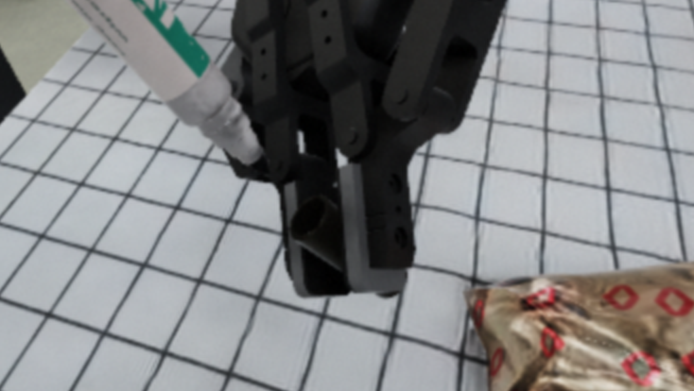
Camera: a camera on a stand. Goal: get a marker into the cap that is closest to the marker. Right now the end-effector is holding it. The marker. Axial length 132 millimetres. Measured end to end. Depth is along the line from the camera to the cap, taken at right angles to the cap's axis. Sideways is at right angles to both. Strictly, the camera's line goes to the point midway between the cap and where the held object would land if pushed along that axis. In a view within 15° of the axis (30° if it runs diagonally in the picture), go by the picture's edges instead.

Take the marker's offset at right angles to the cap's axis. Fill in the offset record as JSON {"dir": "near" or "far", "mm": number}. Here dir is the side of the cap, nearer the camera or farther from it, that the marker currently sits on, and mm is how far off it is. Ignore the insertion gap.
{"dir": "far", "mm": 2.3}
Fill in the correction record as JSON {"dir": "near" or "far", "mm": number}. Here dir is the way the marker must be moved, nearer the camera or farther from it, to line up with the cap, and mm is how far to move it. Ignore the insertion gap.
{"dir": "near", "mm": 2.3}
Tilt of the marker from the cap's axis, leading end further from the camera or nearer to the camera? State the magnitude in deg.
6° further
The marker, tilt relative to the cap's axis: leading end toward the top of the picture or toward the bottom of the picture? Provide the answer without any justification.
Down
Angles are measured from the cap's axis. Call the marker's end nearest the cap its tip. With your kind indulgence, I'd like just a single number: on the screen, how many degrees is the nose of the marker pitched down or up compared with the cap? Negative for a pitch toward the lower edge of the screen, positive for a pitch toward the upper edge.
-8°
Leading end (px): (268, 173)
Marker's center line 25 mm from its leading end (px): (214, 112)
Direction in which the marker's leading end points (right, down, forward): [0.55, 0.58, 0.61]
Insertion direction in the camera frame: [0.69, 0.51, 0.52]
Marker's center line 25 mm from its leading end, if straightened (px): (201, 120)
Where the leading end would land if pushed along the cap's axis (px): (310, 206)
